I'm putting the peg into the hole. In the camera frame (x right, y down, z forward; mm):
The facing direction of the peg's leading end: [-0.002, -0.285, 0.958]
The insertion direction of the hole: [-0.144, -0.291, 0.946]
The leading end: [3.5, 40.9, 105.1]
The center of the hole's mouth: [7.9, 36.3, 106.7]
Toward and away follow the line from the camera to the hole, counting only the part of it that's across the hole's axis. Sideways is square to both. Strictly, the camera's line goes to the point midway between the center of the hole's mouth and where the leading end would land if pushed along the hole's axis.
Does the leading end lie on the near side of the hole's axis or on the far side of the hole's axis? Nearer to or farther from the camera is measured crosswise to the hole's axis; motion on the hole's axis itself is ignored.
far side
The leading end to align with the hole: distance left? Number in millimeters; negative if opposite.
-5.6
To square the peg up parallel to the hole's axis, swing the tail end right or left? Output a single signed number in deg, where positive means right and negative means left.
7.7
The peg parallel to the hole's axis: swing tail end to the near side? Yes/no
no
